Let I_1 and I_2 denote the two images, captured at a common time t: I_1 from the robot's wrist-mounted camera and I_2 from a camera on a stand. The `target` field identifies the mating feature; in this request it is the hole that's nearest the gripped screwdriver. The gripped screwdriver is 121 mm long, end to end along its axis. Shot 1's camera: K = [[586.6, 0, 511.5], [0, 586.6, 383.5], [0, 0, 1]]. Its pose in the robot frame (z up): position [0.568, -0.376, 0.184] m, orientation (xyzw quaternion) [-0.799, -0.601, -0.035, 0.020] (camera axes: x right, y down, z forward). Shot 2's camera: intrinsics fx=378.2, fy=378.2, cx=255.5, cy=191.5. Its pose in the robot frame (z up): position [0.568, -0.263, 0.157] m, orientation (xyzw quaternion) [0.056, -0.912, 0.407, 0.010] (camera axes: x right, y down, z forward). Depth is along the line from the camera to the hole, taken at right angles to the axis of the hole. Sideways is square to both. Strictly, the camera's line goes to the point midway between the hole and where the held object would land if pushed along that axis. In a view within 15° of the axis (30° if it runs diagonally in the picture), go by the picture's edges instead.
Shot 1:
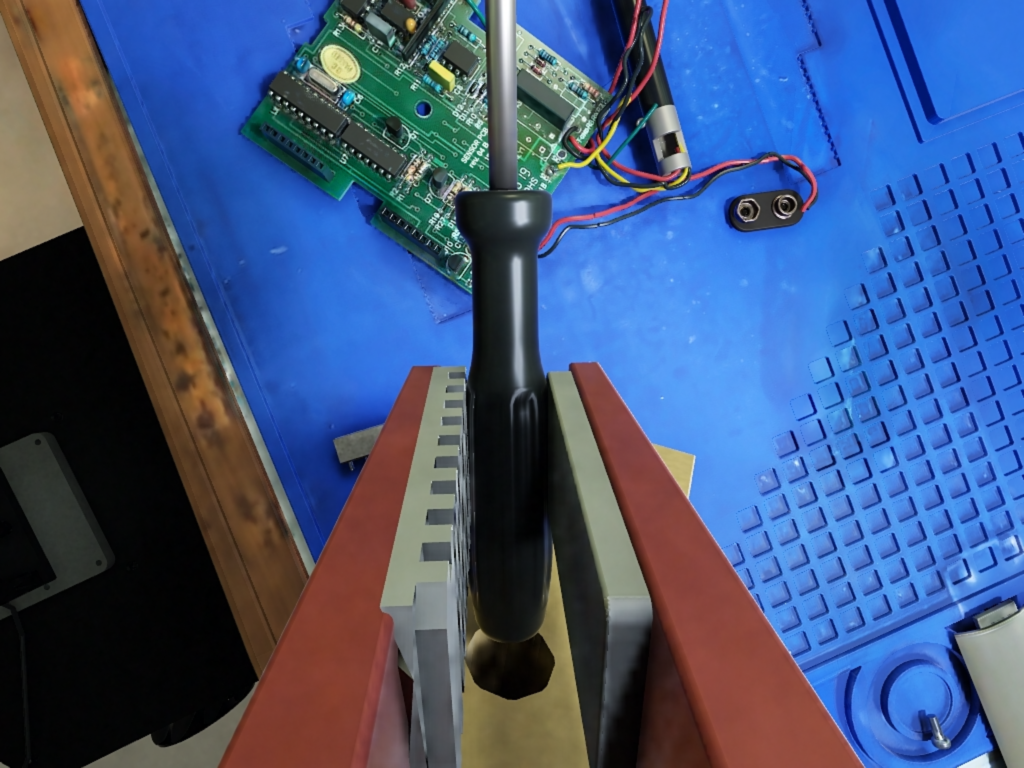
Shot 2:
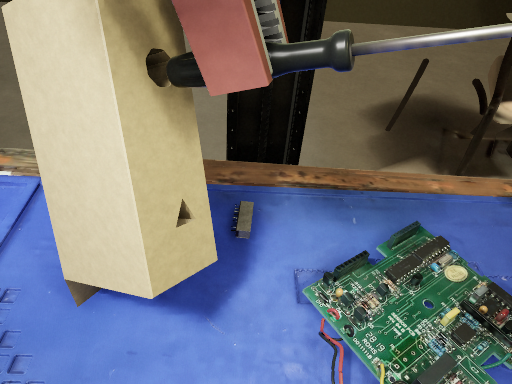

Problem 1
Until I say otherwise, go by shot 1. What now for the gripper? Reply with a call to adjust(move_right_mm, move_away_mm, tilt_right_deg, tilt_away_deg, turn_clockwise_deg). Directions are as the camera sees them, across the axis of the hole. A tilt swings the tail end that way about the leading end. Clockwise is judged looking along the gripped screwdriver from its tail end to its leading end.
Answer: adjust(0.7, -2.4, 9, -6, 0)
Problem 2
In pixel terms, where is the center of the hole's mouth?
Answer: (509, 658)
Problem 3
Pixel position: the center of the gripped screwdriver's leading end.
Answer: (510, 625)
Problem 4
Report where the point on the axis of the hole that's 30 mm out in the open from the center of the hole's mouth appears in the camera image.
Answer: (540, 483)
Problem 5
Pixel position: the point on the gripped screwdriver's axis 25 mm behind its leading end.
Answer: (508, 467)
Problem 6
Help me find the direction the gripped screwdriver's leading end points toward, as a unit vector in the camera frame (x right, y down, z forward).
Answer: [0.01, 0.95, 0.32]
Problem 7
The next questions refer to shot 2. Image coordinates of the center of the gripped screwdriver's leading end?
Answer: (172, 72)
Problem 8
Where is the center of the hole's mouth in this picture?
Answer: (160, 68)
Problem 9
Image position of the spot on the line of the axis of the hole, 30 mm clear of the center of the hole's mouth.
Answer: (232, 49)
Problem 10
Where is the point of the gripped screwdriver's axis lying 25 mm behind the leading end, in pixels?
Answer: (239, 64)
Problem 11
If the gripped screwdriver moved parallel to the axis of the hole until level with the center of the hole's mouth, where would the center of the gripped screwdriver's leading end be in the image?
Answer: (164, 74)
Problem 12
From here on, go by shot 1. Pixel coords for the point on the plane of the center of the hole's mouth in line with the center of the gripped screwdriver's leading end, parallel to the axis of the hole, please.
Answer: (507, 643)
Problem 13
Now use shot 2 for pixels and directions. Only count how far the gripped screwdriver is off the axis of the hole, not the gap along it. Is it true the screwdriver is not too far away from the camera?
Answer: No
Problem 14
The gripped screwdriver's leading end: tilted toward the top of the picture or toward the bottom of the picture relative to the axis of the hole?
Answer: up
